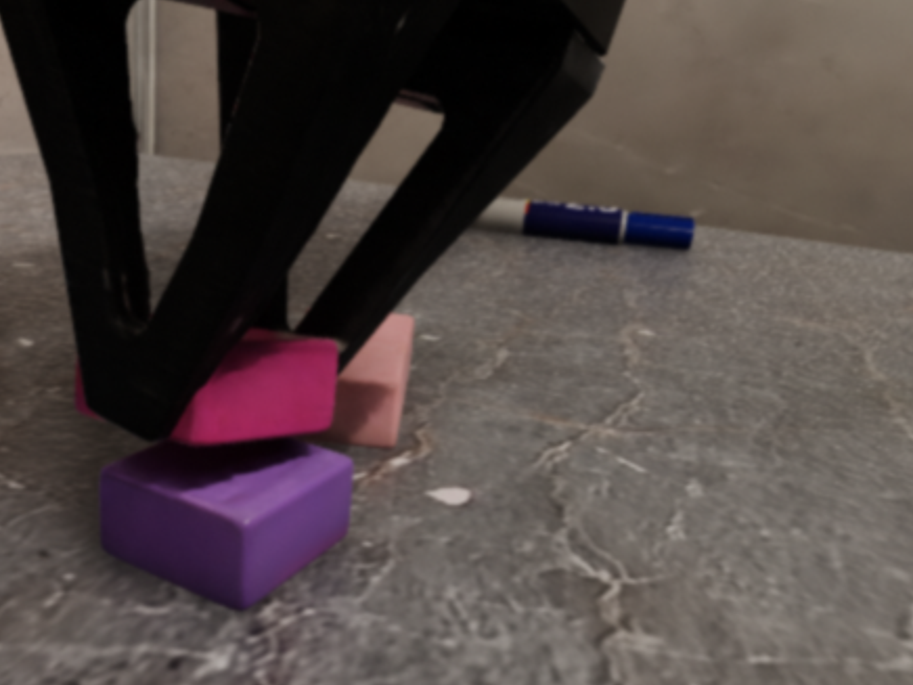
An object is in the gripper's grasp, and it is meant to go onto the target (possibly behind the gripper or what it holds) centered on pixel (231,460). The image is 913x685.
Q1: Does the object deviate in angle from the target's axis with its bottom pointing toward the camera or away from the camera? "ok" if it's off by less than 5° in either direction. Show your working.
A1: If it were straight, the object would be seen about 68° from end-on
It's seen about 80° from end-on
Its top leans 80 - 68 = 12° away from the camera, so its bottom points toward the camera
=> toward
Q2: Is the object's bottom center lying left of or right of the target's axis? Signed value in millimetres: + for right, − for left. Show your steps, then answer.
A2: Bottom at (203, 423), target at (231, 460)
Gap along the axis ≈ 4.8 mm
Pushed straight on, it lands at (203, 449)
Its miss has a component of 28.0 px left
Scale that way ≈ 6.17 px/mm
Offset = 28.0 / 6.17 = 4.5 mm
=> -4.5
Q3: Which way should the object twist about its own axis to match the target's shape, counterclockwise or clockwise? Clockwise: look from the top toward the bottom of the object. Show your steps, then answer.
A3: Across its bottom, its midline runs from (127, 429) to (268, 417)
Matched to the target, that would run from (138, 432) to (258, 414)
So it's rolled about 9° clockwise
=> counterclockwise
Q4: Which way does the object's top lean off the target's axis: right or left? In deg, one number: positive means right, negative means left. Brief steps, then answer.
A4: Bottom at (203, 423)
10 mm back along its center line: (208, 362)
If it were straight, that would be at (205, 364)
The difference has a component of 3.0 px right
At about 6.27 px/mm, that's 3.0 / 6.27 = 0.5 mm
Its top leans asin(0.5 / 10) = 3° that way, so its bottom points left
=> 3
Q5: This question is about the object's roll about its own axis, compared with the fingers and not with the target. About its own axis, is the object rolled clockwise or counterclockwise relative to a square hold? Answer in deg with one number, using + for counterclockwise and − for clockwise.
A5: -11
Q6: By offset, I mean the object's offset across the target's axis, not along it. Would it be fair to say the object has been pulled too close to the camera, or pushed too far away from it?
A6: pushed
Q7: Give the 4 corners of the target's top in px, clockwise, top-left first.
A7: (95, 465), (219, 412), (357, 455), (246, 523)
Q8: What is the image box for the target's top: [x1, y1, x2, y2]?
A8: [95, 412, 357, 523]
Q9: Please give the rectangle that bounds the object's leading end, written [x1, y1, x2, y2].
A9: [70, 403, 333, 449]
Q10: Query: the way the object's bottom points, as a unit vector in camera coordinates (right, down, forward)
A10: [-0.09, 0.99, 0.11]
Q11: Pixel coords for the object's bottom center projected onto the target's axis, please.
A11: (232, 433)
